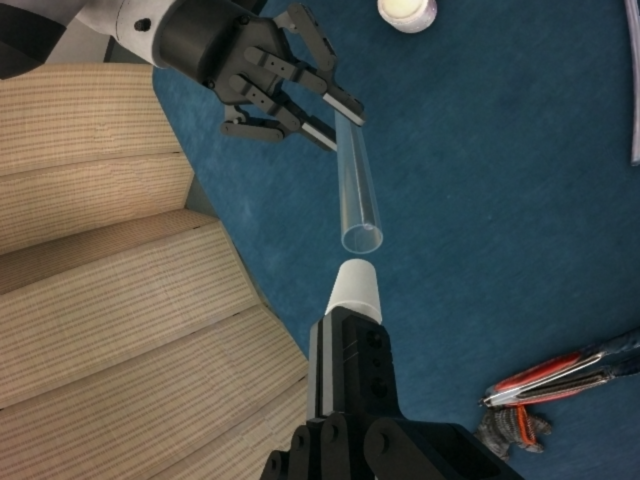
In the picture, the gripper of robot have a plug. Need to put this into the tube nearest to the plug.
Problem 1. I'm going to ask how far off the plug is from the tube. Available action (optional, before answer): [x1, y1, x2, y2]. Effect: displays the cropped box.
[270, 140, 460, 330]
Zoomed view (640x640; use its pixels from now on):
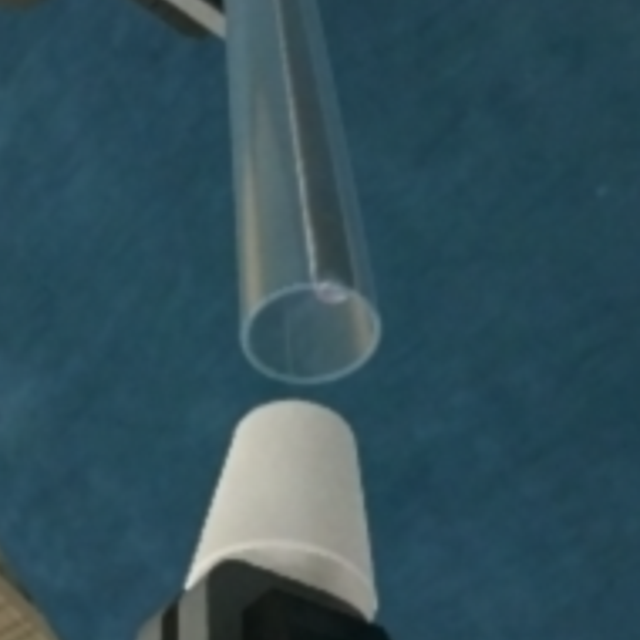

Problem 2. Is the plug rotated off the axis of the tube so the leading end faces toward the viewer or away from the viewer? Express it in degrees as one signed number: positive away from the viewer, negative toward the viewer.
+6

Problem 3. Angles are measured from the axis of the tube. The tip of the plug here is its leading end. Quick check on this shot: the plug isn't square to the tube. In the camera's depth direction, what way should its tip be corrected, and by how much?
Toward the camera, 6°

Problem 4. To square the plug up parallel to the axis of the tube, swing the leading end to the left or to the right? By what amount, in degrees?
6° left

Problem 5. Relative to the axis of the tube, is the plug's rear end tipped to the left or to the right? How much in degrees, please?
6° left

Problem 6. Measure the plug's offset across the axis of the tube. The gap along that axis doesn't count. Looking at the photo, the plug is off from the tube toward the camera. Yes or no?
Yes
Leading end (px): [294, 441]
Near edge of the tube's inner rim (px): [307, 290]
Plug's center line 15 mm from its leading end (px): [286, 532]
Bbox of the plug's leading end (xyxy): [233, 396, 356, 483]
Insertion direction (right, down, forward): [0.02, -0.70, 0.72]
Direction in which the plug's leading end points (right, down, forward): [0.15, -0.62, 0.77]

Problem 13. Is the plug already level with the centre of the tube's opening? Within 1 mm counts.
No
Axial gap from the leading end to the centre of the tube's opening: 27.4 mm
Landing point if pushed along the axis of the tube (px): [282, 294]
